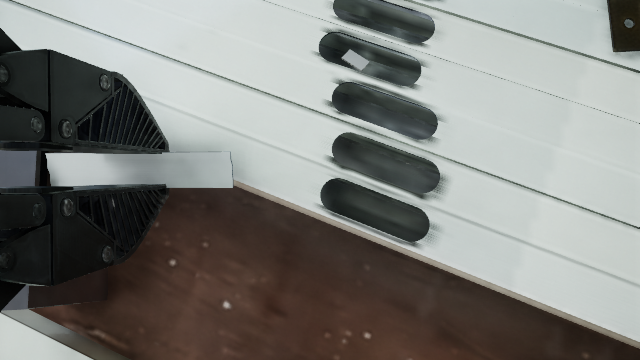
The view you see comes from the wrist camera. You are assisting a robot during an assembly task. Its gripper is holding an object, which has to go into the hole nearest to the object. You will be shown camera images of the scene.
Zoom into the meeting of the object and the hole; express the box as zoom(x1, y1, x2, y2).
zoom(0, 60, 190, 250)
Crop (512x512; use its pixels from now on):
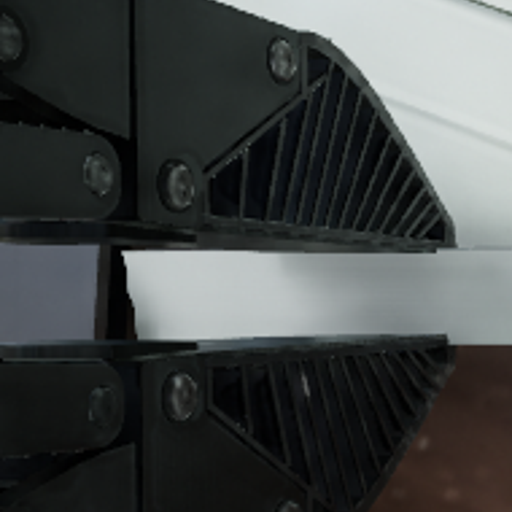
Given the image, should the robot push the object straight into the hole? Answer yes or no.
No. Tilt the object's back end 4 degrees toward the top of the picture, pivoting on its leading end. Twist it 26 degrees clockwise, as seen from its back end. Then guide it straight in.
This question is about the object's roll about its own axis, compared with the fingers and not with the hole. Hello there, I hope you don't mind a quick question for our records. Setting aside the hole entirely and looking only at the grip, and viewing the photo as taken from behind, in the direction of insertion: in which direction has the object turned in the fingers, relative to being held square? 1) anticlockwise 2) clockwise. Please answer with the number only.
1
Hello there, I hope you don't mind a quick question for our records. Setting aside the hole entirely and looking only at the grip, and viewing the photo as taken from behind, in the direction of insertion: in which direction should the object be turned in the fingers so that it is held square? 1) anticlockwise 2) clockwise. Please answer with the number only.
2
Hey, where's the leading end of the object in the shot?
[131, 297]
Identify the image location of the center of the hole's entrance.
[118, 296]
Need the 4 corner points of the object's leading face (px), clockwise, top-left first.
[120, 251], [125, 250], [142, 341], [137, 343]
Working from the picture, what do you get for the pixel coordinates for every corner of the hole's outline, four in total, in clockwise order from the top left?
[111, 236], [131, 243], [125, 356], [105, 351]
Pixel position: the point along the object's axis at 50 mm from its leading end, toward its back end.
[453, 296]
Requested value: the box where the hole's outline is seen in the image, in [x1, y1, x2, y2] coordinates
[105, 236, 131, 356]
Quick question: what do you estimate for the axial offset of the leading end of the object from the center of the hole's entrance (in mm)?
2 mm
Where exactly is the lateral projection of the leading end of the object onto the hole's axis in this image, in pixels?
[131, 295]
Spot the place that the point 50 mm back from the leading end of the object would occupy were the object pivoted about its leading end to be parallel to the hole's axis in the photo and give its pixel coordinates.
[456, 270]
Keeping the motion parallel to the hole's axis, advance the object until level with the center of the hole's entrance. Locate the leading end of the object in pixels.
[118, 298]
